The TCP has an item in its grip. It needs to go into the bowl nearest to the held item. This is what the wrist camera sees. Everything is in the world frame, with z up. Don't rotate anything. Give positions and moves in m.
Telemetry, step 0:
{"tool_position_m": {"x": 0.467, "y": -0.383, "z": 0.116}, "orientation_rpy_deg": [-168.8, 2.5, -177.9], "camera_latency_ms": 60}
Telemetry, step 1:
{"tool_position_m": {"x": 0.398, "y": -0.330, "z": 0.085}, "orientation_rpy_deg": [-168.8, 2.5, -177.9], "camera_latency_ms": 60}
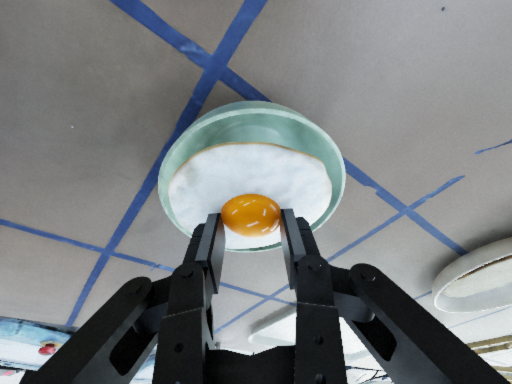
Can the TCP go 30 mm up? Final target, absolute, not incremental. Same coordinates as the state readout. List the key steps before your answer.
Now at {"x": 0.398, "y": -0.330, "z": 0.085}
Move by {"x": 0.000, "y": 0.000, "z": 0.030}
x: 0.398 + 0.000 = 0.398
y: -0.330 + 0.000 = -0.330
z: 0.085 + 0.030 = 0.115
Final answer: {"x": 0.398, "y": -0.330, "z": 0.115}

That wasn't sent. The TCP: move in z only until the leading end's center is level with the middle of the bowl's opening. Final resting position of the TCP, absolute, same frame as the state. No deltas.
{"x": 0.398, "y": -0.330, "z": 0.074}

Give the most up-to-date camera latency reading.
60 ms

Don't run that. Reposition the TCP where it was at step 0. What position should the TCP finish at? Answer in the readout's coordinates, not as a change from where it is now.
{"x": 0.467, "y": -0.383, "z": 0.116}
